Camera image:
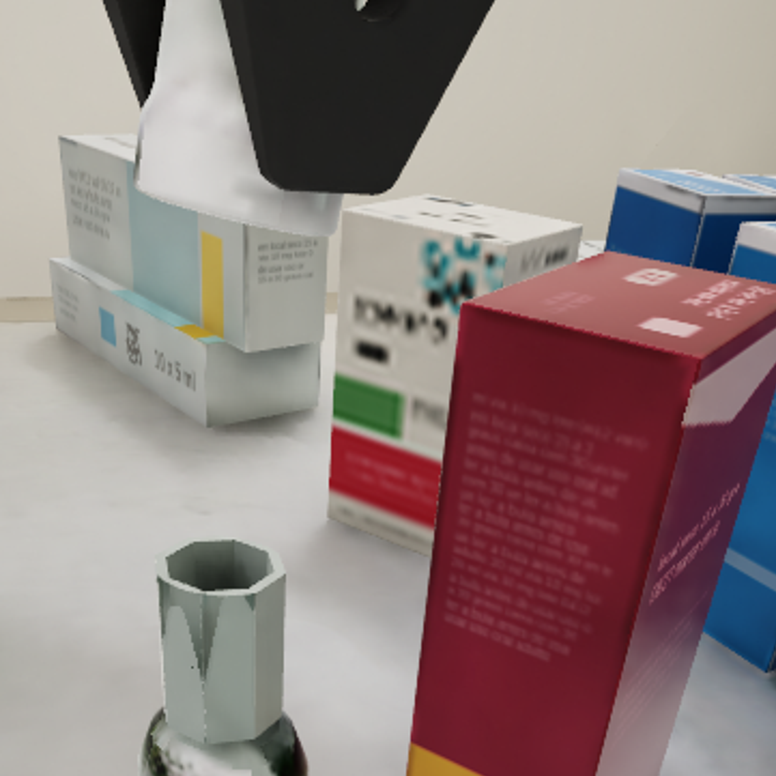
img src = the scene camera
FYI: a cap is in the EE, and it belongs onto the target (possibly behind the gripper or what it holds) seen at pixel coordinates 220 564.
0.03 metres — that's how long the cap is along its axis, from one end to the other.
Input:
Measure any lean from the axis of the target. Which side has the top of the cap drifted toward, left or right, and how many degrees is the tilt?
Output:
Right, 9°
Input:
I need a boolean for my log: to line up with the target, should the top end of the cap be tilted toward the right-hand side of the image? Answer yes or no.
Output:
no
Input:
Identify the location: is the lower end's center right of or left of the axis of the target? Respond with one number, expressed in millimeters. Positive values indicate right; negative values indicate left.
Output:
2
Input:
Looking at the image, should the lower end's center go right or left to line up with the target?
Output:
left
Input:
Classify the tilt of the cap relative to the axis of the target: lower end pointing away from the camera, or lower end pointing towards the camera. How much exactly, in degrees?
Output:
5° towards
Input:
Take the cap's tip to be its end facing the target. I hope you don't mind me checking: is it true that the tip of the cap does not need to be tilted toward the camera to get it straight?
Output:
Yes
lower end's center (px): (235, 213)
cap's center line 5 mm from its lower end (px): (242, 162)
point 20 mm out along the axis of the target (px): (217, 416)
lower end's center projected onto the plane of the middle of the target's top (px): (237, 559)
